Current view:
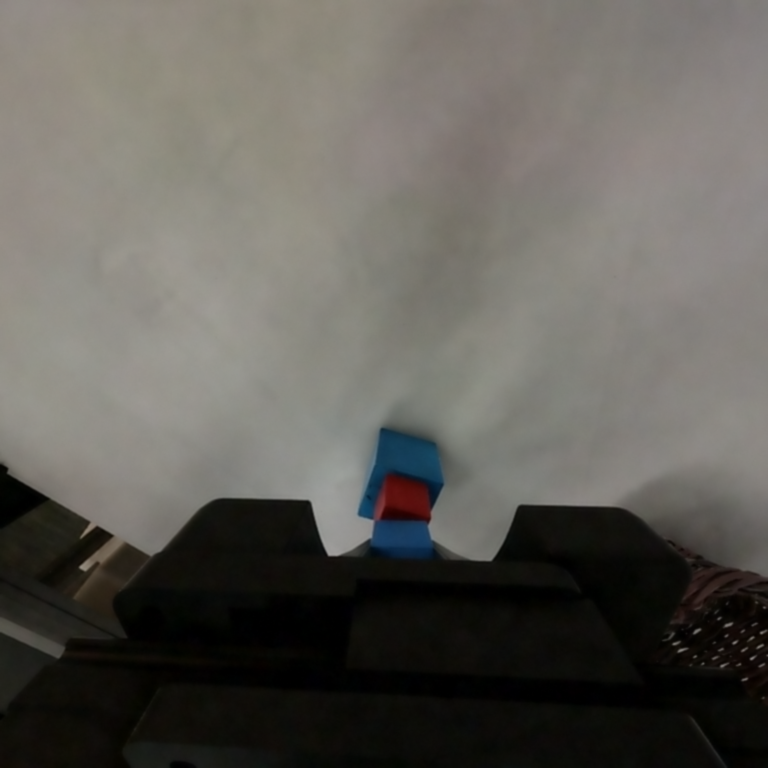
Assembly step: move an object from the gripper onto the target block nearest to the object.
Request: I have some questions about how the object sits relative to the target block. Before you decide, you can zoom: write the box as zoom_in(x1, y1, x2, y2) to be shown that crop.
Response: zoom_in(320, 480, 440, 600)
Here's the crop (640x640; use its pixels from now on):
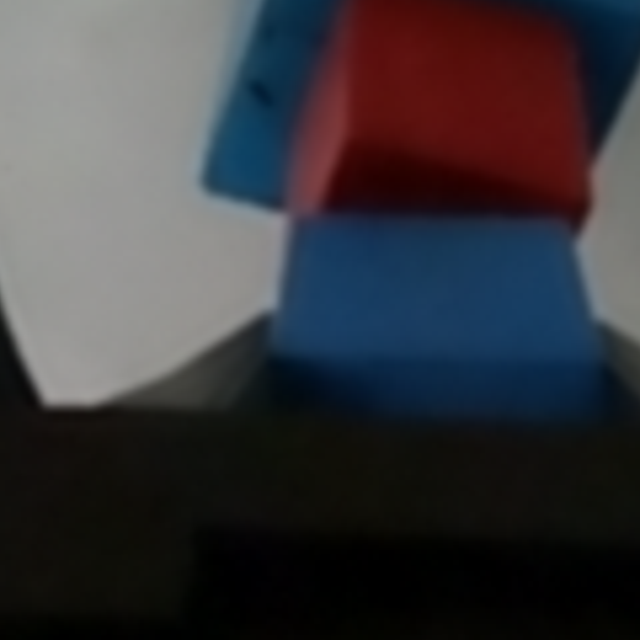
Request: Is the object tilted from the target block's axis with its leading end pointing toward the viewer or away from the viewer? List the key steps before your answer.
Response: If it were straight, the object would be seen about 52° from end-on
It's seen about 27° from end-on
Its tail end leans 52 - 27 = 25° toward the viewer, so its leading end points away from the viewer
=> Away
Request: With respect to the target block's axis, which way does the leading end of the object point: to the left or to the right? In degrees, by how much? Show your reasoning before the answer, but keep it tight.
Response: Leading end at [430, 357]
10 mm back along its center line: [431, 411]
If it were straight, that would be at [430, 450]
The difference has a component of 1.7 px to the right
At about 10.23 px/mm, that's 1.7 / 10.23 = 0.2 mm
Its tail end leans asin(0.2 / 10) = 1° that way, so its leading end points to the left
=> 1 degree left
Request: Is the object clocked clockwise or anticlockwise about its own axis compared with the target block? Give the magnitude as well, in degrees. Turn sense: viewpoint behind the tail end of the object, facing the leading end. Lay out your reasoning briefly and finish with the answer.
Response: Across its leading end, its midline runs from [290, 353] to [571, 360]
Matched to the target block, that would run from [297, 309] to [565, 405]
So it's rolled about 18° anticlockwise
=> 18 degrees anticlockwise
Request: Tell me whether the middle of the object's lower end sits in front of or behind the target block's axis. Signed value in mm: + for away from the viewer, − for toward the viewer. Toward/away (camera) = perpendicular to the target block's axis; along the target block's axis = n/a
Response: 0.2
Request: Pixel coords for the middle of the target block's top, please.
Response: [430, 266]
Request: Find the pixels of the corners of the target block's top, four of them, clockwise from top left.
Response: [345, 134], [599, 204], [509, 388], [271, 324]
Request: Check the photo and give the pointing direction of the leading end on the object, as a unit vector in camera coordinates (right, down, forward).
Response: [0.05, 0.07, 1.00]
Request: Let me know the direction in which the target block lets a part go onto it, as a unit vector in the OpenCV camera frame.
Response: [0.06, -0.36, 0.93]
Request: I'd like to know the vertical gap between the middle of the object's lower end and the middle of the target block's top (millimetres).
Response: 10.8
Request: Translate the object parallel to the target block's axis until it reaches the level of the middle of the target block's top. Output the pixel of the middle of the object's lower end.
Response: [430, 267]
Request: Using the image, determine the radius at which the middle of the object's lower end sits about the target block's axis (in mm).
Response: 0.2
